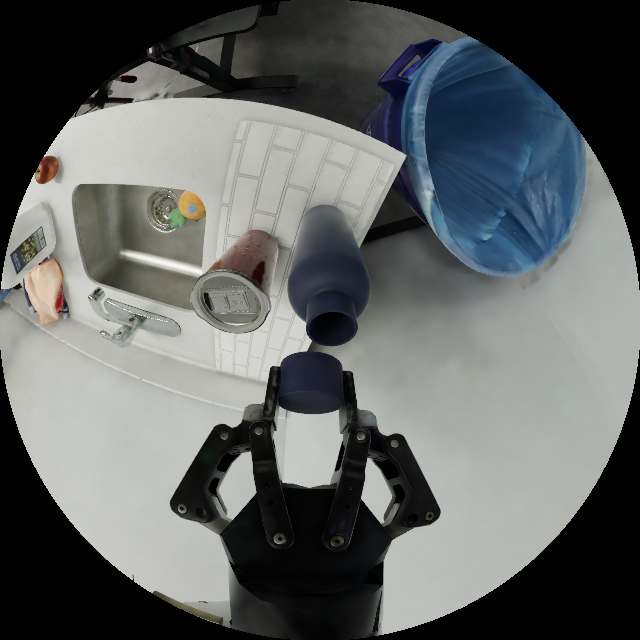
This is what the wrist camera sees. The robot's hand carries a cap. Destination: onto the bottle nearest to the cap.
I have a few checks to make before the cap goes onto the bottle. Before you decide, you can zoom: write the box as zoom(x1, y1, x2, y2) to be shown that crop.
zoom(250, 270, 390, 410)
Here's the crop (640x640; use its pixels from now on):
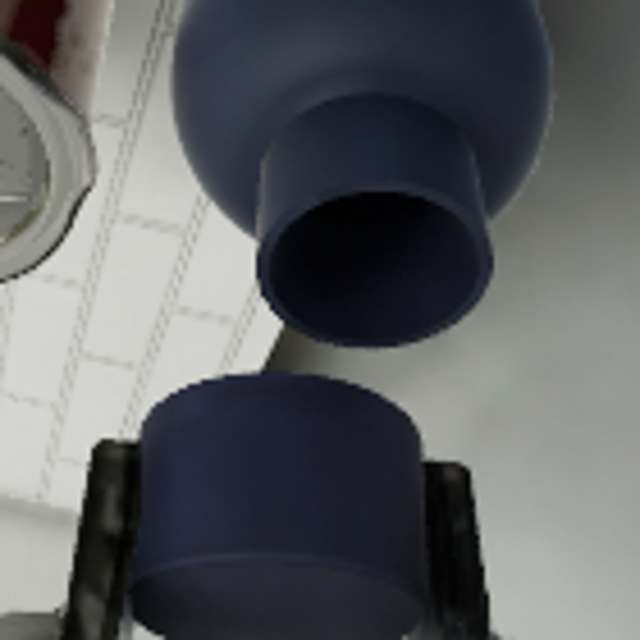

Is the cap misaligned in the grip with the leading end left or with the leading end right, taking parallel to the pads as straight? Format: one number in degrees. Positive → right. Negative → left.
0

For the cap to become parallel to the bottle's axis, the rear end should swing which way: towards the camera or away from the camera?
Towards

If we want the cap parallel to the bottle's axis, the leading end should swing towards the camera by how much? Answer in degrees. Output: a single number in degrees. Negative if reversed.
-6
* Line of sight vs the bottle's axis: 46°

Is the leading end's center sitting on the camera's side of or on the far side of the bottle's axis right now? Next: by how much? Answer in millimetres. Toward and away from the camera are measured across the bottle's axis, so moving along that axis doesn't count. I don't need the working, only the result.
Far side, 15 mm

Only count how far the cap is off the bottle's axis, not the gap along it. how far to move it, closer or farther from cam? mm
closer, 15 mm
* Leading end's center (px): [280, 444]
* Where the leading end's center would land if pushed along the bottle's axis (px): [282, 338]
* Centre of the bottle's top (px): [375, 272]
